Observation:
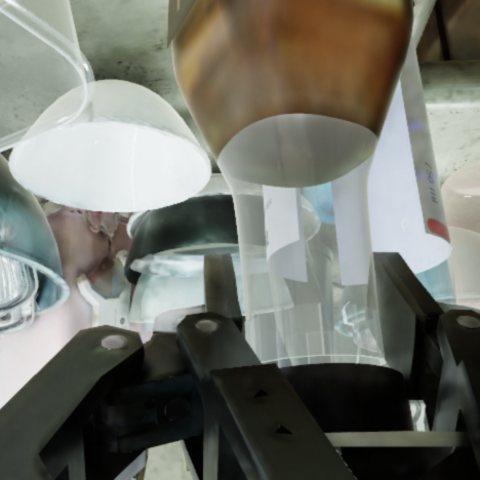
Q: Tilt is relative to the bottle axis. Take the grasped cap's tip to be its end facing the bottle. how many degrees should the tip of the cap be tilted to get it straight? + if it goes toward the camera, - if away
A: +6°
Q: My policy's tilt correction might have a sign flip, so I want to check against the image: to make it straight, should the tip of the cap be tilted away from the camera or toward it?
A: The tip should be tilted toward the camera.
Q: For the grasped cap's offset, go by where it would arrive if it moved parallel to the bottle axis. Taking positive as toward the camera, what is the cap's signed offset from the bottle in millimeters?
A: +10.8 mm
